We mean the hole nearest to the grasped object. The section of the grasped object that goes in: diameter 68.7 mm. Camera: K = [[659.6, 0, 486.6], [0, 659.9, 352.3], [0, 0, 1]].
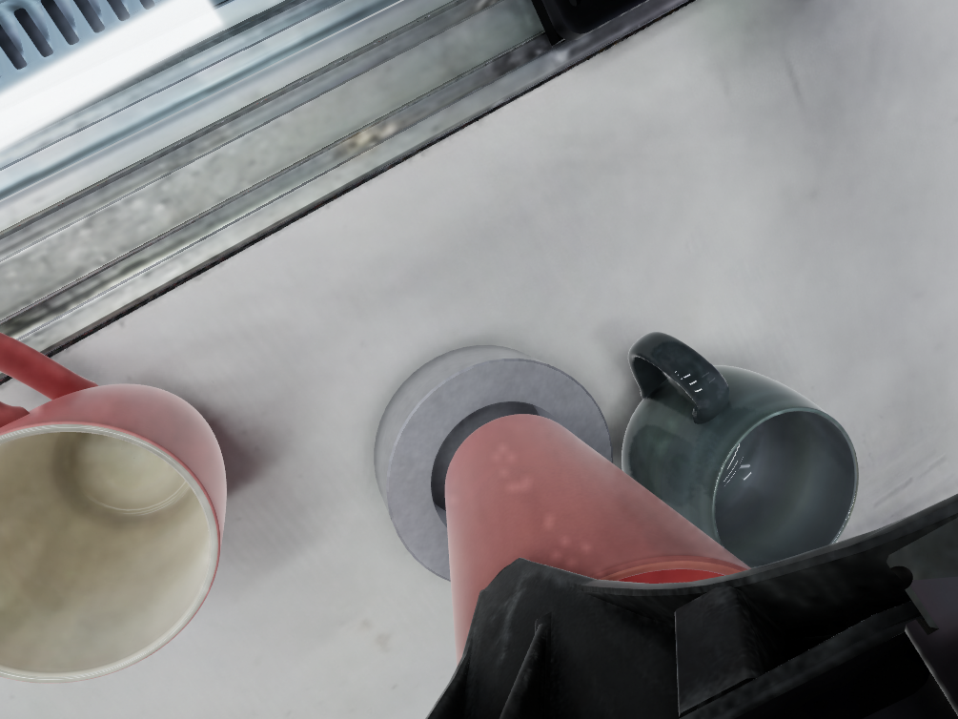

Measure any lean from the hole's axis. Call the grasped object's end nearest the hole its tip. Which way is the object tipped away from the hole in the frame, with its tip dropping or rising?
rising
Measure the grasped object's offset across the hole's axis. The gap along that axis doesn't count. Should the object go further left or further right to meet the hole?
right
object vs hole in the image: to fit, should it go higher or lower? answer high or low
low
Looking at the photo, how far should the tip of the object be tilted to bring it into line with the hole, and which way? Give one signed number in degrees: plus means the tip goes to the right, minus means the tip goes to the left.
-6°
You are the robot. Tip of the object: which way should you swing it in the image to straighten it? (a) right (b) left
b
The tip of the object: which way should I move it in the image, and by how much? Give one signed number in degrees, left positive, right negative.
6°
